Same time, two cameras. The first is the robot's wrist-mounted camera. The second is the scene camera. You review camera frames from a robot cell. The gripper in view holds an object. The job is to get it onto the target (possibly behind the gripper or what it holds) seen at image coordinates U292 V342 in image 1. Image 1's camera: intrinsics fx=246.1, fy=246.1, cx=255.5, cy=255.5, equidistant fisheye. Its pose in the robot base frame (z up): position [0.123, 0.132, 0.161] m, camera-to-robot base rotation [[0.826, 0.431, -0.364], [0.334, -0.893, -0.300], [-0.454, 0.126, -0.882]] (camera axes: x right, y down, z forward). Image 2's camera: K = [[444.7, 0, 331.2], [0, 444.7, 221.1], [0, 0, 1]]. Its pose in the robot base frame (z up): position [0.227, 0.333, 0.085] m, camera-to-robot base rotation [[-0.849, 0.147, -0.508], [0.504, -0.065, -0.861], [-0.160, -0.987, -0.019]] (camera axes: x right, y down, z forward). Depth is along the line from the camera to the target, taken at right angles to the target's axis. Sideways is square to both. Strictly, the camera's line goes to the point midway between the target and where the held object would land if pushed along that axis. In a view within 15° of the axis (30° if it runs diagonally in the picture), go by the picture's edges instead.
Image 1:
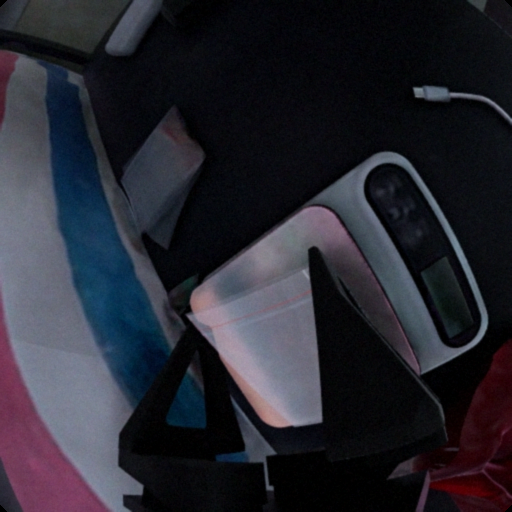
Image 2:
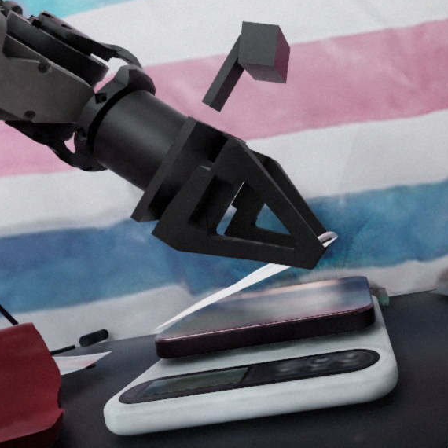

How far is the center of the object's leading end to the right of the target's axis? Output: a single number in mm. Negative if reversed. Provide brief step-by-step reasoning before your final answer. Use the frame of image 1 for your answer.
Leading end at (301, 366), target at (292, 342)
Gap along the axis ≈ 18.5 mm
Pushed straight on, it lands at (311, 350)
Its miss has a component of 19.7 px right
Scale that way ≈ 1.62 px/mm
Offset = 19.7 / 1.62 = 12.2 mm
Final answer: 12.2

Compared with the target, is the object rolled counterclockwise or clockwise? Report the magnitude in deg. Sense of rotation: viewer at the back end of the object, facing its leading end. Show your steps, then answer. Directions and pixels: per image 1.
Across its leading end, its midline runs from (247, 382) to (370, 339)
Matched to the target, that would run from (248, 383) to (369, 337)
So it's rolled about 2° clockwise
Final answer: Clockwise, 2°

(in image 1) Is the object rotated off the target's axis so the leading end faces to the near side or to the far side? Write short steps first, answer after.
Leading end at (301, 366)
10 mm back along its center line: (298, 379)
If it were straight, that would be at (295, 376)
The difference has a component of 2.0 px to the far side
At about 1.52 px/mm, that's 2.0 / 1.52 = 1.3 mm
Its back end leans asin(1.3 / 10) = 7° that way, so its leading end points to the near side
Final answer: Near side

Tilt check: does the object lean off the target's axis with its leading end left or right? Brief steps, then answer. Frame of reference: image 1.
Leading end at (301, 366)
10 mm back along its center line: (298, 379)
If it were straight, that would be at (295, 376)
The difference has a component of 4.7 px right
At about 1.92 px/mm, that's 4.7 / 1.92 = 2.4 mm
Its back end leans asin(2.4 / 10) = 14° that way, so its leading end points left
Final answer: Left
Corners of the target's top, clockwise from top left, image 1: (183, 296), (323, 193), (427, 384), (268, 430)
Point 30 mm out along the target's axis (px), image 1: (273, 367)
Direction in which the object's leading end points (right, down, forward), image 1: [0.29, -0.35, 0.89]
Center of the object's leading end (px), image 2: (256, 278)
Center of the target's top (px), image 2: (277, 301)
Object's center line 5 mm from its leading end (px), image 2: (253, 271)
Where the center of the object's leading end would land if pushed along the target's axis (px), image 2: (261, 305)
